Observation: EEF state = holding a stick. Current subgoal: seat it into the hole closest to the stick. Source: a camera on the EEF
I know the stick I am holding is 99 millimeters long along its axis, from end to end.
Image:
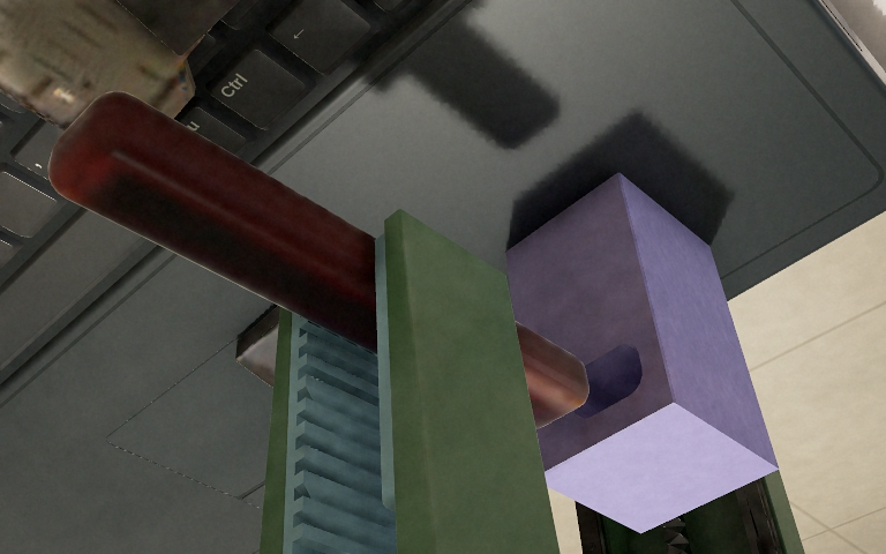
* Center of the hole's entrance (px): (605, 380)
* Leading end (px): (562, 399)
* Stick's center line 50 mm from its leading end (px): (358, 287)
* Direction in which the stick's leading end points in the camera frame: [0.71, 0.42, 0.57]
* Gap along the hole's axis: 10.5 mm
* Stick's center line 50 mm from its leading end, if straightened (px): (357, 280)
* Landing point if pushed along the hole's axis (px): (598, 419)
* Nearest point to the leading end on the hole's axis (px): (570, 359)
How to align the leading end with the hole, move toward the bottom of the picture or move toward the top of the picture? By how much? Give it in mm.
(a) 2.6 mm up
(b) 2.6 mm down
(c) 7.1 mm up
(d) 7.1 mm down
c
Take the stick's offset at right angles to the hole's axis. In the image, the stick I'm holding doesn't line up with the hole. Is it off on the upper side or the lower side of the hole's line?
lower
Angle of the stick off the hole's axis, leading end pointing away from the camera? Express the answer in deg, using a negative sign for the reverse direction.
2
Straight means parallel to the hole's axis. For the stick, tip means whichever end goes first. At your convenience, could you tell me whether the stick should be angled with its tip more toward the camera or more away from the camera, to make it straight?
Toward
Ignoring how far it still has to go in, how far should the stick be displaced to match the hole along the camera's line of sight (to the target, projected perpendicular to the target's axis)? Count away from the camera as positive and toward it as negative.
+3.8 mm
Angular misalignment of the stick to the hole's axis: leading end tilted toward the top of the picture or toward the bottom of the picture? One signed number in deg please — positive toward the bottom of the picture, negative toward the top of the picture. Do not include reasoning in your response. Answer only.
-1
